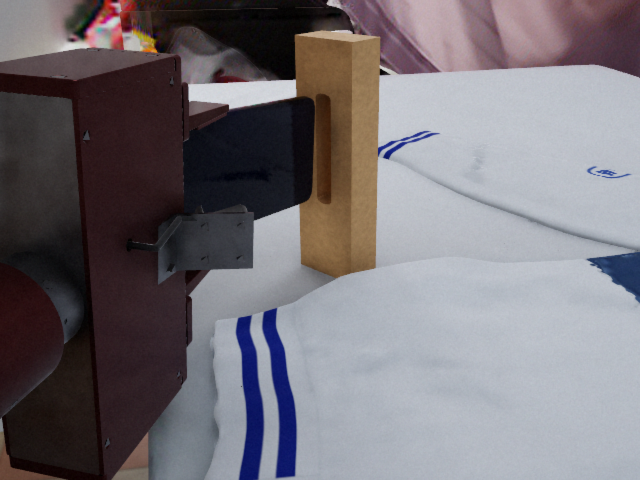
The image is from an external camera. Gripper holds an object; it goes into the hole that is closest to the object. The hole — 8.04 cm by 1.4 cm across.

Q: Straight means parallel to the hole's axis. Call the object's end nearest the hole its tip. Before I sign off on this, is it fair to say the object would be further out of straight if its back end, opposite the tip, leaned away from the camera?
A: No

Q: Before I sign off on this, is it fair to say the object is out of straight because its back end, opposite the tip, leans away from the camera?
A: No

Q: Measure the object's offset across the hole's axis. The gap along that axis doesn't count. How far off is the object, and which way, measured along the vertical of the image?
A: 4 mm toward the top

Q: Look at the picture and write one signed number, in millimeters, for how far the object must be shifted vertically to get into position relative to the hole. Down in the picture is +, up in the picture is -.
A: +4 mm

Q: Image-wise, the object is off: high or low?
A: High
